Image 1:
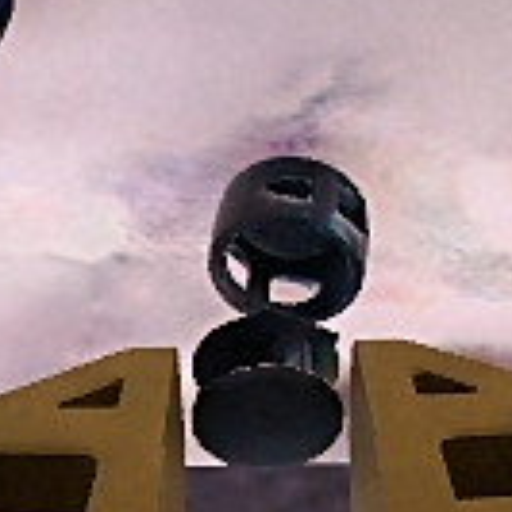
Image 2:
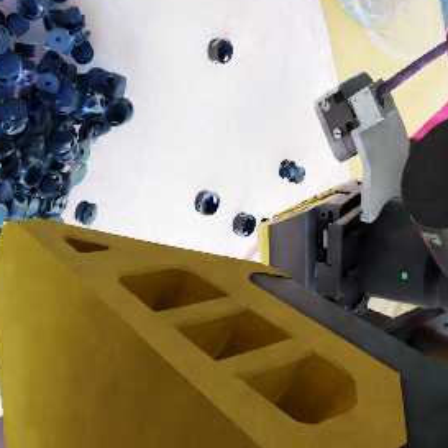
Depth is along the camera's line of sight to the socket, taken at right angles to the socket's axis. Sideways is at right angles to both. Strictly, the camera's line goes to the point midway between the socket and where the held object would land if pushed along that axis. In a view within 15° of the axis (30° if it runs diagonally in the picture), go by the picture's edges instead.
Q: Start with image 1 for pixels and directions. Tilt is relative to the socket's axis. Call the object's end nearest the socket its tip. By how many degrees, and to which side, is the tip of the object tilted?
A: 8° to the left
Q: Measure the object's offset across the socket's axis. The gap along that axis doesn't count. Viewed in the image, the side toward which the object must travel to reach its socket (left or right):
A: Right
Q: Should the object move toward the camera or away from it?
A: away
